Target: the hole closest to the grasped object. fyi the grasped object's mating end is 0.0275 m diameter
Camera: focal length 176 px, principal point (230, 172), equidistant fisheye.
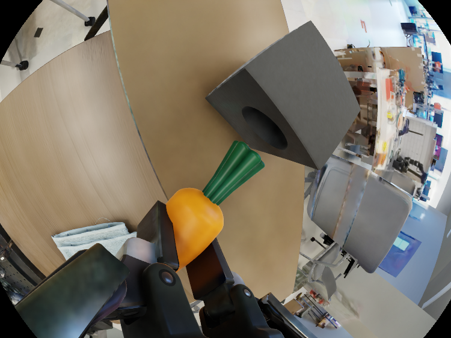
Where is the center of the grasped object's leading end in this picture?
(251, 151)

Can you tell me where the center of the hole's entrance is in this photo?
(263, 128)

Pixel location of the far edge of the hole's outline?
(258, 135)

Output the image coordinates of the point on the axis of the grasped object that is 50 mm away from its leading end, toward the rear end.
(186, 224)

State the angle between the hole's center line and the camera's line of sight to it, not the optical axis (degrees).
70.1 deg

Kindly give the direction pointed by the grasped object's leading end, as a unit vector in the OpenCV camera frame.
[0.66, -0.75, 0.04]

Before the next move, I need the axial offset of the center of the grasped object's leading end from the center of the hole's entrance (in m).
0.0121 m

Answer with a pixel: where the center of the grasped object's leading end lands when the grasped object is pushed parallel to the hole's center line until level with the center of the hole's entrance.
(266, 134)

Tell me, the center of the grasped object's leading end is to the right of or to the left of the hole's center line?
right

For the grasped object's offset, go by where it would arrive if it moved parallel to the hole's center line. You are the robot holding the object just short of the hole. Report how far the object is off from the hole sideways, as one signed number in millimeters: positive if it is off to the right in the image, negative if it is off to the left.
+3.0 mm

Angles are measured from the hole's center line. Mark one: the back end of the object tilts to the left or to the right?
right
